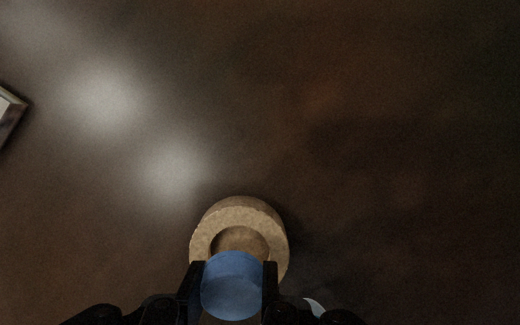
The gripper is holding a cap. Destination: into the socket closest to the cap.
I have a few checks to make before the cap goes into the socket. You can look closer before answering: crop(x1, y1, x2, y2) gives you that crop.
crop(150, 155, 320, 325)
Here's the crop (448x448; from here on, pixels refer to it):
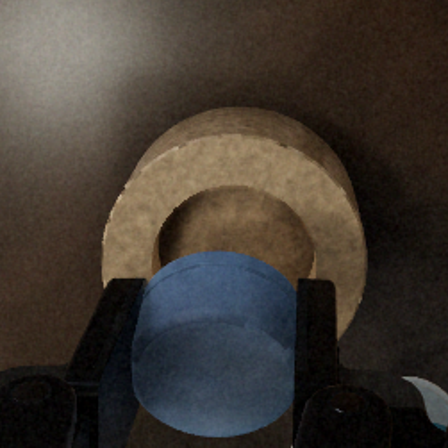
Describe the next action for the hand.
Tilt the cap's tail end 17 deg to the near side, pivoting on its leading end. Then push it straight in.
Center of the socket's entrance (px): (234, 264)
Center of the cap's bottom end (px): (221, 313)
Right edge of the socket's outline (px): (315, 276)
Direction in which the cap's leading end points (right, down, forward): [0.02, -0.42, 0.91]
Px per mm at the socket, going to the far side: 4.3
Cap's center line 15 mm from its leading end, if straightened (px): (214, 355)
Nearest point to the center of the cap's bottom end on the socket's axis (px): (225, 323)
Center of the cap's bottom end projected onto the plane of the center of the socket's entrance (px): (230, 255)
